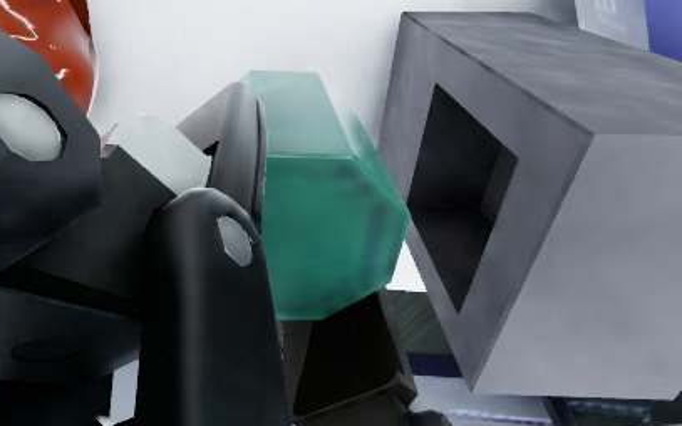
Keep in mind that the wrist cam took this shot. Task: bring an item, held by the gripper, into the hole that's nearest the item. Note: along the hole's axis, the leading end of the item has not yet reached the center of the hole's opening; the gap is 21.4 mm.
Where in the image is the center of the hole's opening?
(446, 189)
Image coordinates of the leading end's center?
(372, 187)
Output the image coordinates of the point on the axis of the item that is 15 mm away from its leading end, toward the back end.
(302, 186)
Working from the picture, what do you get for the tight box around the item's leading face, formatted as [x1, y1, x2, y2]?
[347, 110, 414, 289]
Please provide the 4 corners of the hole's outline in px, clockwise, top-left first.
(435, 80), (519, 159), (458, 316), (405, 206)
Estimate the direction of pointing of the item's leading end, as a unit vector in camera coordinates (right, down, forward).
[1.00, 0.02, 0.03]
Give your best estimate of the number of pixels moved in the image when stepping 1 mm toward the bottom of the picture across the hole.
4.1
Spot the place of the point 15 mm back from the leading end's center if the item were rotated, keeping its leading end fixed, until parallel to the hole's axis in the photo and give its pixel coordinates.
(301, 186)
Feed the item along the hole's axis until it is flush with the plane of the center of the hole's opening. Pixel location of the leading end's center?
(474, 189)
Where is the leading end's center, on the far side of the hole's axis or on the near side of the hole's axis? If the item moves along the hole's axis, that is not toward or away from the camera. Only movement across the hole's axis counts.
near side
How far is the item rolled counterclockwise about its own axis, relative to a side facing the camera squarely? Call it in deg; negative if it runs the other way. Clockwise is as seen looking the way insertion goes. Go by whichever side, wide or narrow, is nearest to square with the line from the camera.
-33
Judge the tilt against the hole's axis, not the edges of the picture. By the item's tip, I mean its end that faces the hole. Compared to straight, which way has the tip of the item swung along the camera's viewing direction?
Away from the camera
